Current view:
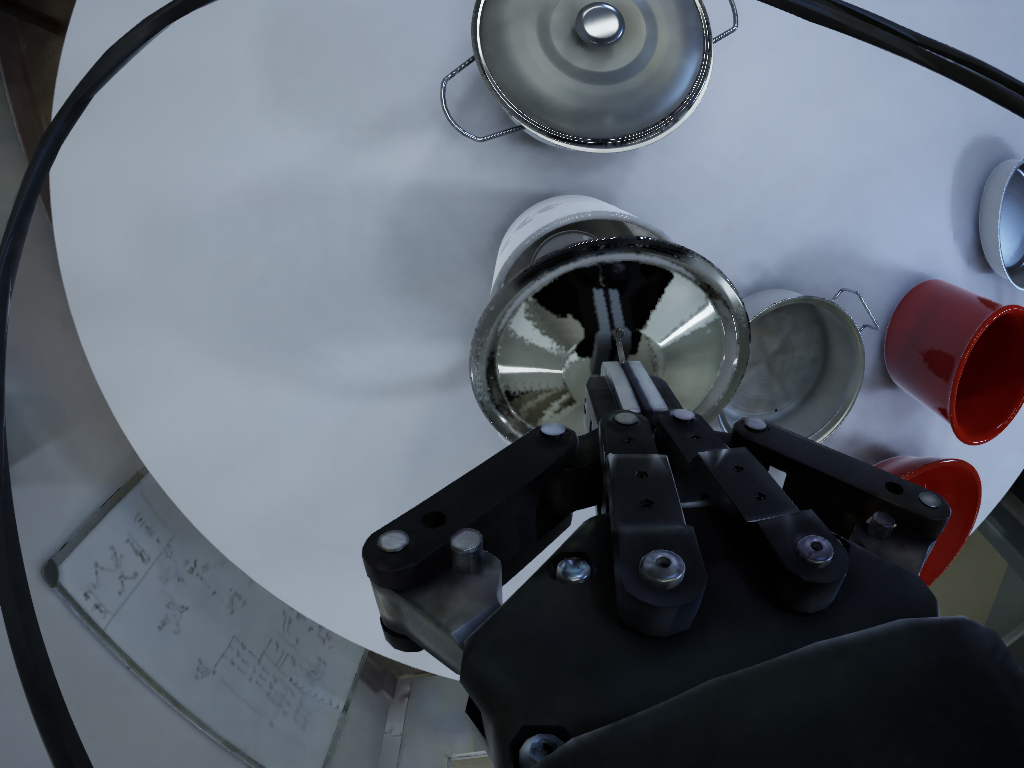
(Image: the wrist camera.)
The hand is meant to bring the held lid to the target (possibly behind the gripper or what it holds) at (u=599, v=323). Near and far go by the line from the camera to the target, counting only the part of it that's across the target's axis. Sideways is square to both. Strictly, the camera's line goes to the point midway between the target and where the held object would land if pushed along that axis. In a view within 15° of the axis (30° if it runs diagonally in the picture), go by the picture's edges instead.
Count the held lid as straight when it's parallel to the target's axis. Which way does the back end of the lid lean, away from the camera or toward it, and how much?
Away from the camera, 14 degrees.

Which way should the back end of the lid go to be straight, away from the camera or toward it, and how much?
Toward the camera, 14 degrees.

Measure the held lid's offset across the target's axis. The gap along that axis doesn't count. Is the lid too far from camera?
Yes

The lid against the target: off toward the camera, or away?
away

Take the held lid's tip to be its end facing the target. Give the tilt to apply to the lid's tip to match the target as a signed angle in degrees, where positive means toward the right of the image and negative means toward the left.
-7°
